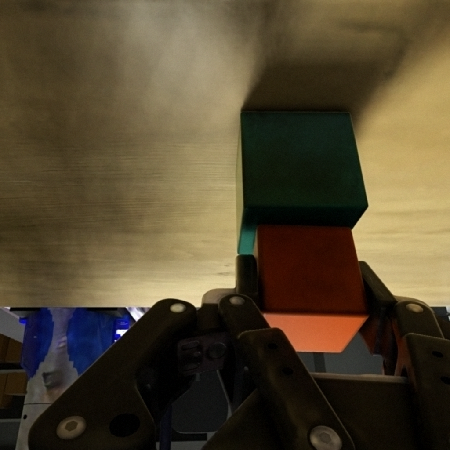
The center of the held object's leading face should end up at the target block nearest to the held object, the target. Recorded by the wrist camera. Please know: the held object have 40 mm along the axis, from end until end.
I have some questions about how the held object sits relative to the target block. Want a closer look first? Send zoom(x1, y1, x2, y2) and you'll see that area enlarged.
zoom(220, 180, 430, 390)
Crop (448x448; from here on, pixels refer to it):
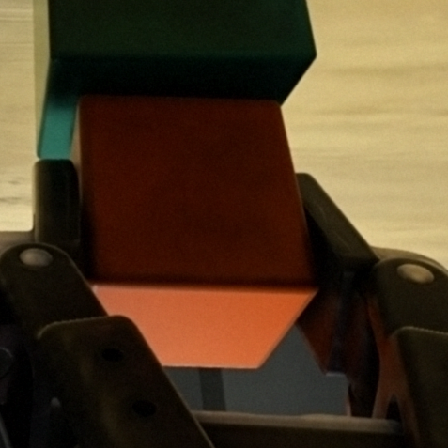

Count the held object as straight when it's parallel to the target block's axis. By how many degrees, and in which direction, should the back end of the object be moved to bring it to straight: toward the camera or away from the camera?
11°, away from the camera

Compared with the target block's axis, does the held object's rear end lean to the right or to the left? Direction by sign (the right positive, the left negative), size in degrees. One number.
0

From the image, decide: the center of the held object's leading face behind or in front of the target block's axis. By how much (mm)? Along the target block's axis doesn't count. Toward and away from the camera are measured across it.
2.8 mm behind

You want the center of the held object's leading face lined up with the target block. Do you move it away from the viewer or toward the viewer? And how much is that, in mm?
2.8 mm toward
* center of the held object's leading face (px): (163, 148)
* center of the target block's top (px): (160, 115)
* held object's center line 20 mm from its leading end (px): (172, 233)
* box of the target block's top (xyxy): [35, 57, 321, 161]
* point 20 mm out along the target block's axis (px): (170, 206)
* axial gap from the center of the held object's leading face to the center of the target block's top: 6.4 mm
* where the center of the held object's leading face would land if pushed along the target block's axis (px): (160, 121)
